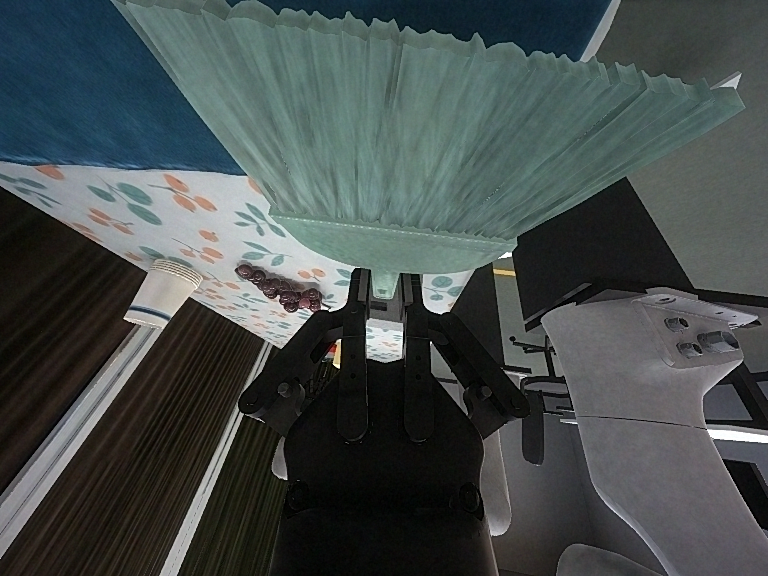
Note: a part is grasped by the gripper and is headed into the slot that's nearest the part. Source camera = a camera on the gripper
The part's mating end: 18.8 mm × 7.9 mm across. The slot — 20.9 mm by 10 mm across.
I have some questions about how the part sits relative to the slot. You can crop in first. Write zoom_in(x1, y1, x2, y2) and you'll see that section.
zoom_in(330, 230, 430, 330)
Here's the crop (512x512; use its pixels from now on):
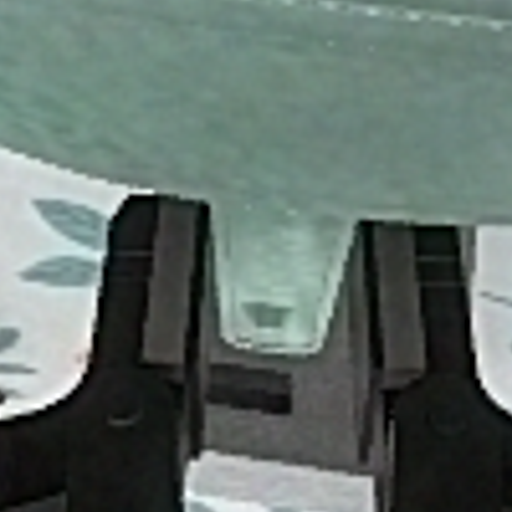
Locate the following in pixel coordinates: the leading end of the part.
(272, 333)
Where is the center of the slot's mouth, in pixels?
(245, 387)
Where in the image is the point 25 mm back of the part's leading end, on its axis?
(279, 294)
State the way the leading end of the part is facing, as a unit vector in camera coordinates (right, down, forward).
[-0.05, 0.29, 0.95]
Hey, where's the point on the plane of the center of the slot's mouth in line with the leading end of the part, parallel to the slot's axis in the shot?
(264, 390)
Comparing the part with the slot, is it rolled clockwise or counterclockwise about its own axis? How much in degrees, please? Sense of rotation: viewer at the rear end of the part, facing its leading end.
2° counterclockwise
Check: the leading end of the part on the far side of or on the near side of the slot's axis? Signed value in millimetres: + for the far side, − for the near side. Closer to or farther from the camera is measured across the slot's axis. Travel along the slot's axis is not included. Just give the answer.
-0.1
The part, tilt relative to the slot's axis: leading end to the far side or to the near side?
far side
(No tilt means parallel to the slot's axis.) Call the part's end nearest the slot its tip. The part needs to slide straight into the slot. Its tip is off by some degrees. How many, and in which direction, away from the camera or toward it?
11 degrees, away from the camera.
